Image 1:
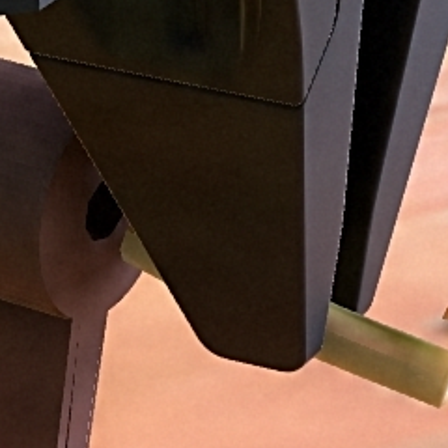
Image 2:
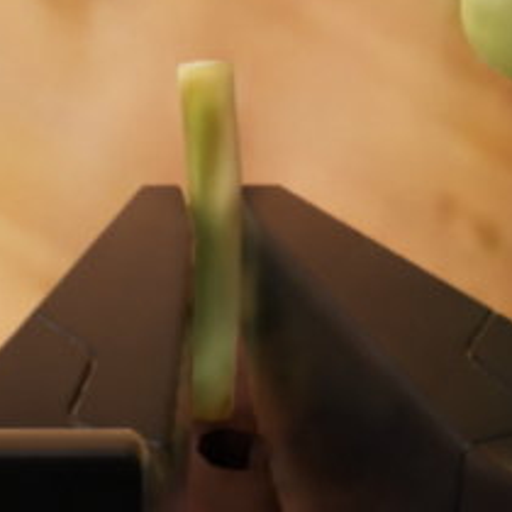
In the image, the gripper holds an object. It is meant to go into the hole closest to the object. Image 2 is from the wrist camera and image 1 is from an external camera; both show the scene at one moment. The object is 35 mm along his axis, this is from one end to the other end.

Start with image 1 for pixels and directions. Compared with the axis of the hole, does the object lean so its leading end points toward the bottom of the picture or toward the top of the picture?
up
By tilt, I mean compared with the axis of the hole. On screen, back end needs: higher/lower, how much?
Higher, 8°
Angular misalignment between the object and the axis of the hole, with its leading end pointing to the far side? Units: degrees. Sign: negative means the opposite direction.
-9
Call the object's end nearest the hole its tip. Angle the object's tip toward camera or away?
away
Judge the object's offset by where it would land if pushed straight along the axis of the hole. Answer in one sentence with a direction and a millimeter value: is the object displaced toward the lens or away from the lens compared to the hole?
It is displaced 3.6 mm away from the lens.
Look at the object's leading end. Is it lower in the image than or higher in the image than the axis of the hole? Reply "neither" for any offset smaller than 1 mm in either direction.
lower
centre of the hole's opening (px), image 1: (106,208)
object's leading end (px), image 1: (134,235)
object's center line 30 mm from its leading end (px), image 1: (408,363)
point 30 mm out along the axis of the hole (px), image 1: (376,284)
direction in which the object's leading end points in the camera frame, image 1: [-0.83, -0.40, 0.38]
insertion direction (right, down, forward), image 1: [-0.81, -0.25, 0.53]
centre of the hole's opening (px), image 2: (231,448)
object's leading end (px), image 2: (206,411)
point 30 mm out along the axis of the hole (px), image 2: (263,162)
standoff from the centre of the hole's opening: 1.7 mm
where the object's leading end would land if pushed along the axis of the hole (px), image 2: (205,425)
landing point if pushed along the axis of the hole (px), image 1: (120,231)
